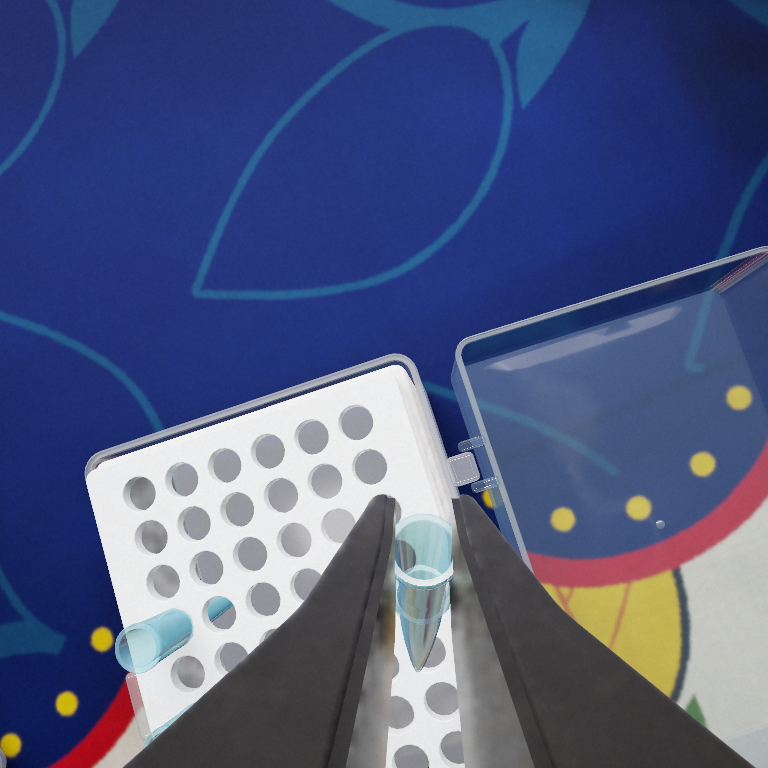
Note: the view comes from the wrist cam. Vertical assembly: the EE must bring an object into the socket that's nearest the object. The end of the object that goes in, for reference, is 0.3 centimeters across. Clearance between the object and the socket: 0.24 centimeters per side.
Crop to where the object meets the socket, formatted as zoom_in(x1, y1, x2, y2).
zoom_in(330, 598, 500, 768)
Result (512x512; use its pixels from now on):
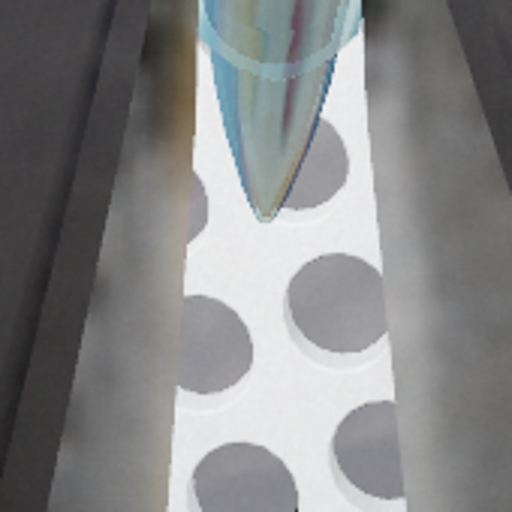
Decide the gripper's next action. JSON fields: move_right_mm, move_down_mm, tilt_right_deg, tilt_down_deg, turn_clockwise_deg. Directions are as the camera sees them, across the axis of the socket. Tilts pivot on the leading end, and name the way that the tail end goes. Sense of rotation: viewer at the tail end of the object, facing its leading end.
{"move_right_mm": 1.3, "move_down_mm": -0.9, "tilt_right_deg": -5, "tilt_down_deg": 25, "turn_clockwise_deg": 0}
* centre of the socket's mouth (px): [294, 166]
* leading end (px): [265, 212]
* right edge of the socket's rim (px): [349, 168]
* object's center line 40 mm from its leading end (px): [272, 54]
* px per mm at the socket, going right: 14.0
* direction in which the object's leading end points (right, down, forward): [0.03, 0.52, 0.85]
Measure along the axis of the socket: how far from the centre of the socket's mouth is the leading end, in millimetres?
Hard to tell when looking along the axis: about 0 to 14 mm. A look from the side would settle it.
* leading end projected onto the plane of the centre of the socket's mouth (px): [275, 179]
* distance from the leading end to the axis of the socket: 2 mm
